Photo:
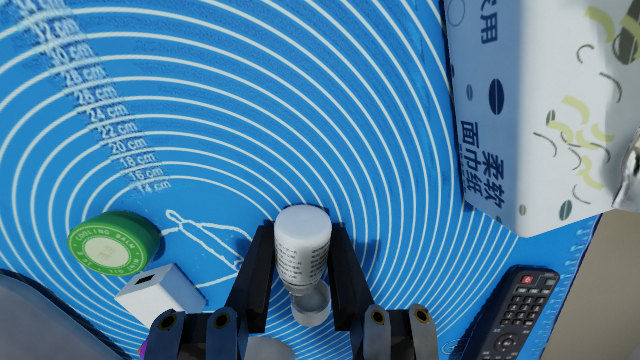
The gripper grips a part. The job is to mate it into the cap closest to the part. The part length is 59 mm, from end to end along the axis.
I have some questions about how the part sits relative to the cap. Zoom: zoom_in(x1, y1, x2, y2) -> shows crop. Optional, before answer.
zoom_in(230, 180, 410, 360)
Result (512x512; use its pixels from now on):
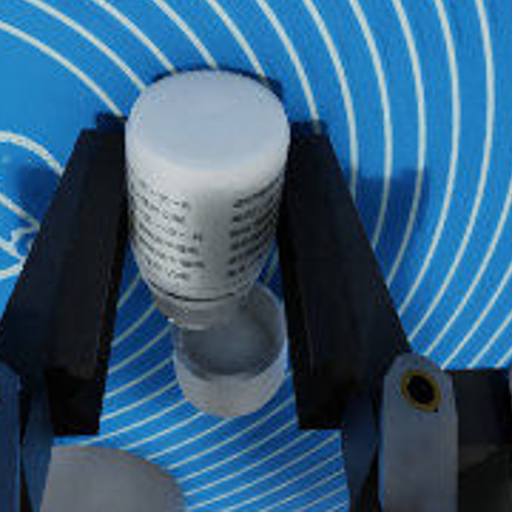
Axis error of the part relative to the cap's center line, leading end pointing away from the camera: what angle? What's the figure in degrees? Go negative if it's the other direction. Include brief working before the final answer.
If it were straight, the part would be seen about 40° from end-on
It's seen about 36° from end-on
Its tail end leans 40 - 36 = 4° closer to the camera, so its leading end points farther from the camera
=> 4
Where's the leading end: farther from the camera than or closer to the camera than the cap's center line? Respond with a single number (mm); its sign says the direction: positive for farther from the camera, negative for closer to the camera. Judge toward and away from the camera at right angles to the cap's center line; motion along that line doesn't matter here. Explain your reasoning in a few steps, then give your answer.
Leading end at (199, 284), cap at (229, 324)
Gap along the axis ≈ 13.1 mm
Pushed straight in, it lands at (202, 318)
Its miss has a component of 9.0 px farther from the camera
Scale that way ≈ 3.31 px/mm
Offset = 9.0 / 3.31 = 2.7 mm
=> 2.7
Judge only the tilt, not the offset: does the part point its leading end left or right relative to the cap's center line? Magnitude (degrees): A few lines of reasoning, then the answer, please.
Leading end at (199, 284)
50 mm back along its center line: (208, 141)
If it were straight, that would be at (186, 131)
The difference has a component of 20.8 px right
At about 4.39 px/mm, that's 20.8 / 4.39 = 4.7 mm
Its tail end leans asin(4.7 / 50) = 5° that way, so its leading end points left
=> Left, 5°
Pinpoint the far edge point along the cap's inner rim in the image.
(225, 281)
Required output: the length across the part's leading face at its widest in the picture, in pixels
94 px
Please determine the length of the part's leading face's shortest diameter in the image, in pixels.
85 px
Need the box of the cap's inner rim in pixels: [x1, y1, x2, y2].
[178, 281, 279, 374]
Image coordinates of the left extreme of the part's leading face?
(151, 287)
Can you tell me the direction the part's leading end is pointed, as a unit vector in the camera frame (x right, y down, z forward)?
[-0.09, 0.88, 0.46]
